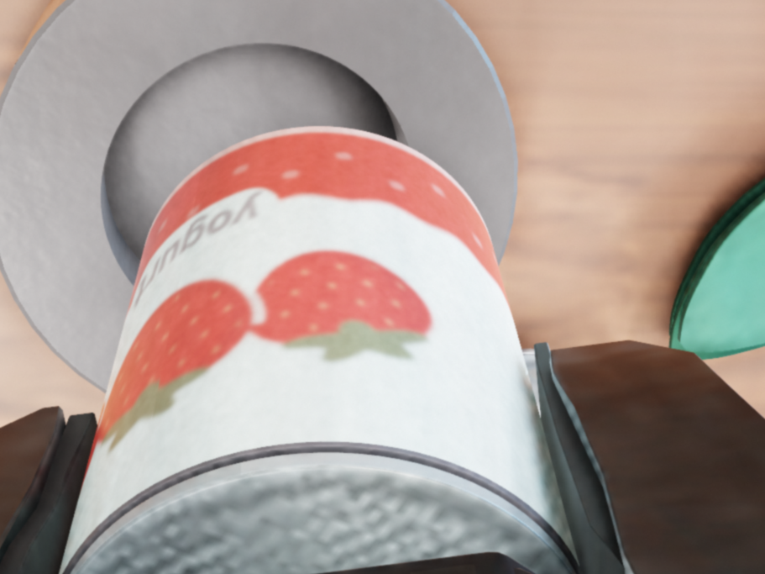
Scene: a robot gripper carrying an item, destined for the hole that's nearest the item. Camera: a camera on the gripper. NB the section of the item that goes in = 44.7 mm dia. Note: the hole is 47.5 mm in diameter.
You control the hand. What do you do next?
Tilt the item's rear end 9° right and 7° closer to the camera, pivoting on its leading end. Move the item 4.4 mm left and 1.5 mm closer to the camera. Then slide it straight in.
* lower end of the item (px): [319, 284]
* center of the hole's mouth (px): [261, 198]
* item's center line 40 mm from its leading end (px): [321, 502]
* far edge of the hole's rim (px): [301, 334]
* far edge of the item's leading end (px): [360, 419]
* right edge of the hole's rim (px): [411, 155]
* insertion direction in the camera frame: [-0.16, -0.34, 0.92]
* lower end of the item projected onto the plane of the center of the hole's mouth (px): [292, 199]
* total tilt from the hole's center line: 11°
